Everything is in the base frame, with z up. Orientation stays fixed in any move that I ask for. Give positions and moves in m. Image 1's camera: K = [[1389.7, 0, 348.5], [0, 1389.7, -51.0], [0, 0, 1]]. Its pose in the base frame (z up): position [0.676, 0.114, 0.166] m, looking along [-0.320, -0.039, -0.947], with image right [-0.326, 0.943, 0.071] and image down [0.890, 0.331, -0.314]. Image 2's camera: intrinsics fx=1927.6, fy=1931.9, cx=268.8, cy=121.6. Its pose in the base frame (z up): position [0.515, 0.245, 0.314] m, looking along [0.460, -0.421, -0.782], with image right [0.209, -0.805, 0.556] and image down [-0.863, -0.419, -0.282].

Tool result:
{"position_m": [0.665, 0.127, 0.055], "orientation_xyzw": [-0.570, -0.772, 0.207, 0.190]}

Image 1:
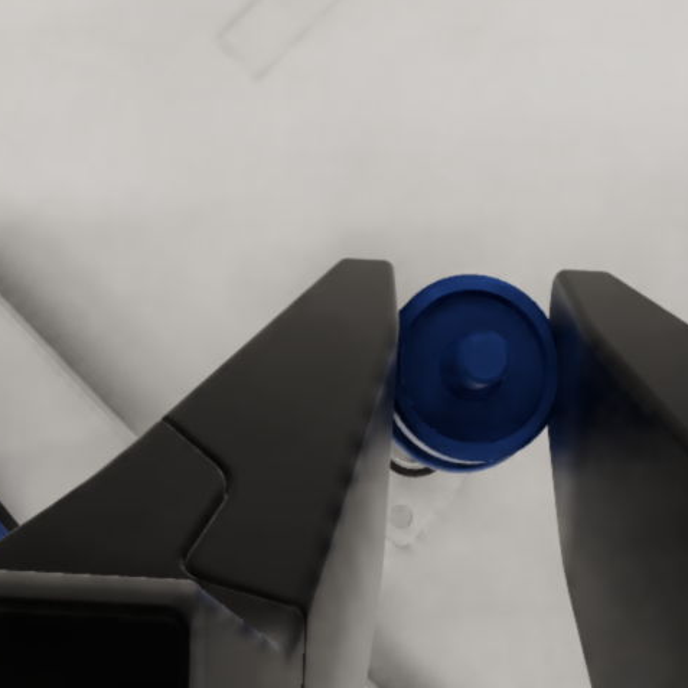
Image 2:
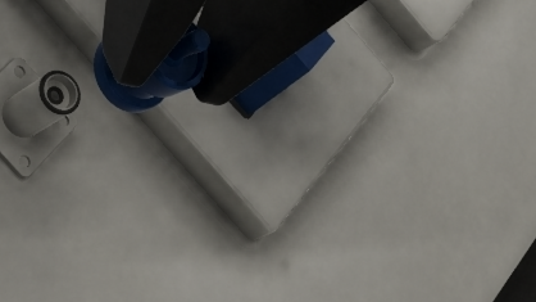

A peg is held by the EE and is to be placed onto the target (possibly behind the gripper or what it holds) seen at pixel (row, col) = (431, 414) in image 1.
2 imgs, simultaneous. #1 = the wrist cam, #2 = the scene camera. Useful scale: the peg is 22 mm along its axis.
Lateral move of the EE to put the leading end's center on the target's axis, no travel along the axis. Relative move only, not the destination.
[0.004, 0.001, 0.000]
